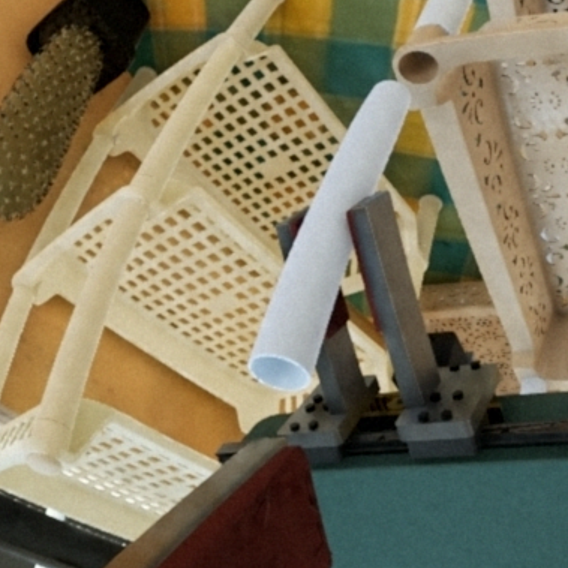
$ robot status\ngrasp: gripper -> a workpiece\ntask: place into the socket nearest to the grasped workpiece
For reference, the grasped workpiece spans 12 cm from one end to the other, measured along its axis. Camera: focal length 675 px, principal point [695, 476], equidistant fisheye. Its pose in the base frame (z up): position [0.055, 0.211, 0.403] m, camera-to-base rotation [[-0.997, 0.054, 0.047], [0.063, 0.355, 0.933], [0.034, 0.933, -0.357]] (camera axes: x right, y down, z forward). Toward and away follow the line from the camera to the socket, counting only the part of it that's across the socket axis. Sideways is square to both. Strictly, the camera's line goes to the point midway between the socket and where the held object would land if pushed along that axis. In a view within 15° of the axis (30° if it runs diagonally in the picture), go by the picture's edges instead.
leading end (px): [391, 96]
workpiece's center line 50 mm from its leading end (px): [348, 186]
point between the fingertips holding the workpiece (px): [332, 209]
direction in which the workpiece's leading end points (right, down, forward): [-0.01, -0.92, 0.40]
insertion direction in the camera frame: [-0.03, -0.93, 0.36]
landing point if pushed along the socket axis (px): [402, 71]

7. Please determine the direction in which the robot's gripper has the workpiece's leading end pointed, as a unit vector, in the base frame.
[-0.02, 0.05, -1.00]

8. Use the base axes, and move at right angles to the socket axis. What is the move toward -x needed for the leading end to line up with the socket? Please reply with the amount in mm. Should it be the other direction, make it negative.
+6.7

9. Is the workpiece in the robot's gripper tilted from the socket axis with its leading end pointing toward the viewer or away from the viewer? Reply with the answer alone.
away

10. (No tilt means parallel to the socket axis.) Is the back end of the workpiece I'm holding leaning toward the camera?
Yes.

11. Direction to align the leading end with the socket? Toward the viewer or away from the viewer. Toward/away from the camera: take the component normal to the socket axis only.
toward

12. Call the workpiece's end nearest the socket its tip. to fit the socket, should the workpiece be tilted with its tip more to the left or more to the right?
left

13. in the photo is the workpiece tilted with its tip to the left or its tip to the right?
right
